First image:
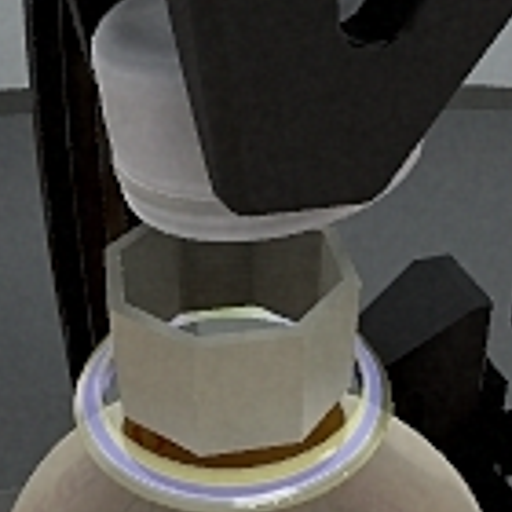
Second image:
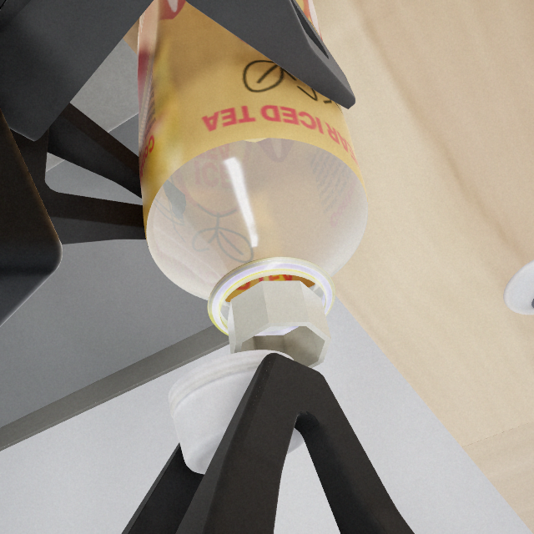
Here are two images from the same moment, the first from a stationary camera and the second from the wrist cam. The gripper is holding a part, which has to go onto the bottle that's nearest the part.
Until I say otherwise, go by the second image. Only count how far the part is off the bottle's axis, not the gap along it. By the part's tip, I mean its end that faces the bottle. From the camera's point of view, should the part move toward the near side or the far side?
Toward the near side.
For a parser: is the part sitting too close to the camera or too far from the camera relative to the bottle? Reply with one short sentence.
It is too far from the camera.
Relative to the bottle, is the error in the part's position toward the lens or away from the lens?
Away from the lens
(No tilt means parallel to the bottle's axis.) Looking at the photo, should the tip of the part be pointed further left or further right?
It should be pointed further right.
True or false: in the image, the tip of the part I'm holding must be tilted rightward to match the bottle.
True
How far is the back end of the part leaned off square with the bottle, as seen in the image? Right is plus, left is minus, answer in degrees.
7.4°
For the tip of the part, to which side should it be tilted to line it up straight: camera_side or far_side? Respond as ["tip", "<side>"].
["tip", "far_side"]
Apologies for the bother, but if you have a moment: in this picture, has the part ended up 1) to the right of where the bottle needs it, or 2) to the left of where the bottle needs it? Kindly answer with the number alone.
2
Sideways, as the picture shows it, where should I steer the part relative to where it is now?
Further right
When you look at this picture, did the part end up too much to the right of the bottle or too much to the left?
left
